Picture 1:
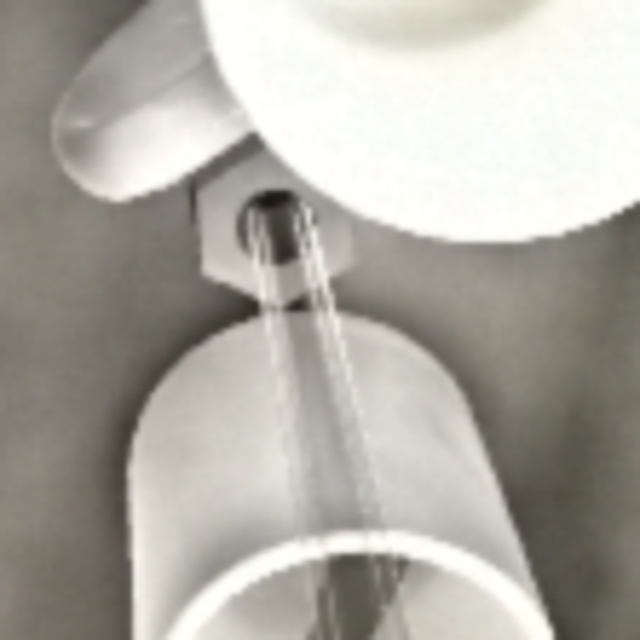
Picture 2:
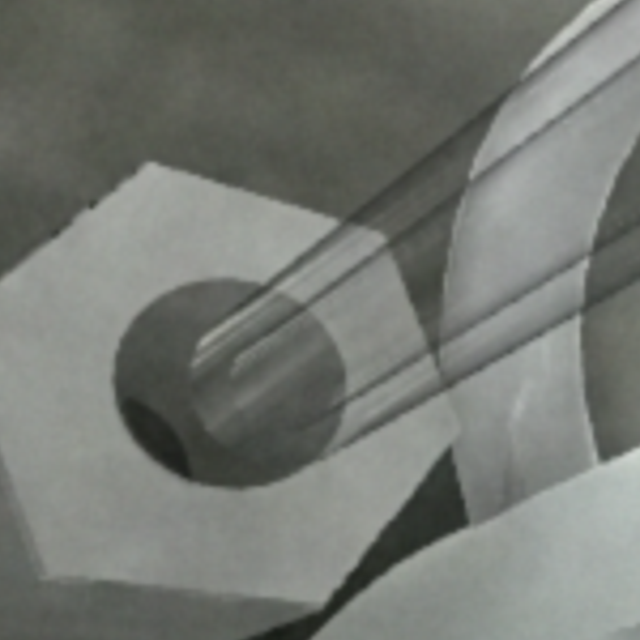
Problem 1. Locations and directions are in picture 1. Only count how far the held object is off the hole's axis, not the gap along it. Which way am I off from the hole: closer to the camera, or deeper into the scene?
Closer to the camera.
